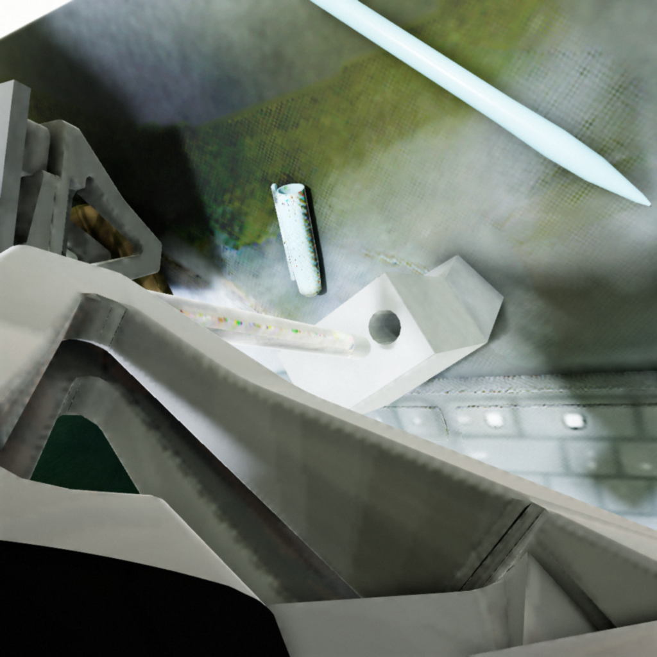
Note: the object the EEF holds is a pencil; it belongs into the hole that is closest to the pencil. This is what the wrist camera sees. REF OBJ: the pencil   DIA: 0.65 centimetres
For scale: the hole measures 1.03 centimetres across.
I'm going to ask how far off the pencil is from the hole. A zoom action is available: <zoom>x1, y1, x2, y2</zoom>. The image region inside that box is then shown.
<zoom>260, 260, 420, 420</zoom>
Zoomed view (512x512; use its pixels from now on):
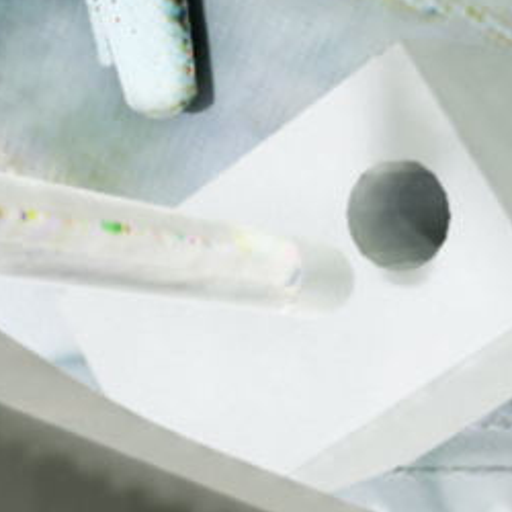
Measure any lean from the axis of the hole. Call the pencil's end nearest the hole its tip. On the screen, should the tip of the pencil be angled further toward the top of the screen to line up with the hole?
Yes
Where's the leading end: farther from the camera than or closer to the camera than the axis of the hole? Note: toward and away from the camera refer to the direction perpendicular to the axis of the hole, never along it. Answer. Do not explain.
Closer
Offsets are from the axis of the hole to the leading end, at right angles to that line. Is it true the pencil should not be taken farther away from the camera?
No
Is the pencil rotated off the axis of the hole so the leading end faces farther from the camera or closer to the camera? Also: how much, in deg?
3 degrees farther
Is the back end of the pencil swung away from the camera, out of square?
No
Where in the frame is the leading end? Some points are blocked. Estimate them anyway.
(330, 281)
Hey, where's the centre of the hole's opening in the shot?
(397, 214)
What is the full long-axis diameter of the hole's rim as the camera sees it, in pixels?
114
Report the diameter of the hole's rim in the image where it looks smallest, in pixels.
102
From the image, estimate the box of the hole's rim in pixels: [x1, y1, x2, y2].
[347, 159, 449, 270]
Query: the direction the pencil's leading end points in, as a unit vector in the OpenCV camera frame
[0.46, 0.10, 0.88]
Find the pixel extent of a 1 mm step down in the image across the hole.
10.9
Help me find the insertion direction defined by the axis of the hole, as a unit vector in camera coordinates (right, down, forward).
[0.49, -0.04, 0.87]
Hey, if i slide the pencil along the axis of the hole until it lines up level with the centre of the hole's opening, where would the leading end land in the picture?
(410, 269)
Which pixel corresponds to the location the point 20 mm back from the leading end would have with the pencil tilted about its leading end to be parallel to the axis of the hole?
(213, 299)
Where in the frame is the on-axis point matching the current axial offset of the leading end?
(316, 222)
